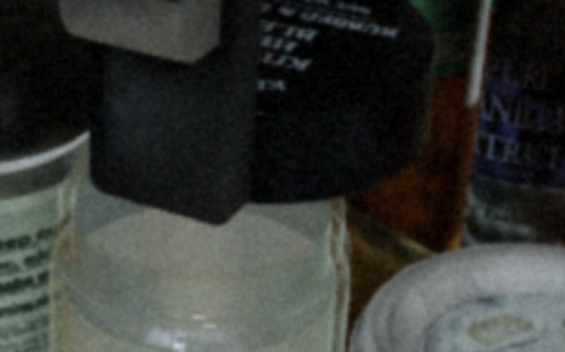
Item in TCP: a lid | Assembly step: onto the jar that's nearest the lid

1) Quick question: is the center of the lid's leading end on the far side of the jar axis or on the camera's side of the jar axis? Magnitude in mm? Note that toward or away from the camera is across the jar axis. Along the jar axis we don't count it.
Camera's side, 3.0 mm

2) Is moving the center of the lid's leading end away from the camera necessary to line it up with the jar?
Yes

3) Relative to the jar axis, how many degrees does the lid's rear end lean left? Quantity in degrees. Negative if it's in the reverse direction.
0

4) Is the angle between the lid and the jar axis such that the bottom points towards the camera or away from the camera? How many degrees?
0 degrees
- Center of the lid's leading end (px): (260, 117)
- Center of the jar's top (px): (201, 200)
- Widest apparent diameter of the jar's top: 288 px
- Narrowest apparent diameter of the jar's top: 149 px
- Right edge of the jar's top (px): (346, 206)
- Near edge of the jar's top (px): (196, 280)
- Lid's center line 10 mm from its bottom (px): (264, 55)
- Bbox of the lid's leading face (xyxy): [93, 41, 429, 205]
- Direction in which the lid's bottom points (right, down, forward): [-0.04, 0.79, 0.61]
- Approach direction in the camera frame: [-0.03, 0.79, 0.61]
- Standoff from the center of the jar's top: 16.2 mm
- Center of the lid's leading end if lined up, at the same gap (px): (204, 105)
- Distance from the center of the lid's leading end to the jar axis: 8.8 mm
